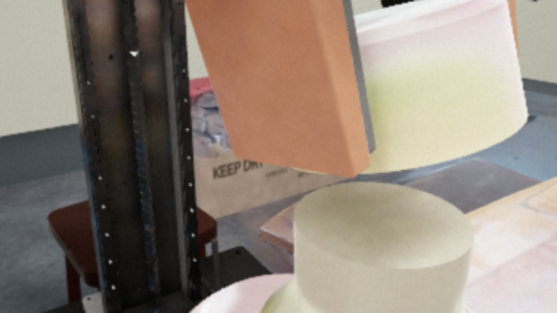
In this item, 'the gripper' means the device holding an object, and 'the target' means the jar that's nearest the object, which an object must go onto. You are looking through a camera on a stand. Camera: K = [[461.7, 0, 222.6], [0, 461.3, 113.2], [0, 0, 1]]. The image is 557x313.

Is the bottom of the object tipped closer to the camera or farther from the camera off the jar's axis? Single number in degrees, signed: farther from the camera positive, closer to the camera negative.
0
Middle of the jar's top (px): (379, 217)
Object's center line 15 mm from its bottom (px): (373, 58)
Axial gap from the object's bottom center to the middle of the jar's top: 22.0 mm
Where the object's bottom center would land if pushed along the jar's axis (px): (381, 222)
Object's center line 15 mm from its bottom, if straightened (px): (393, 56)
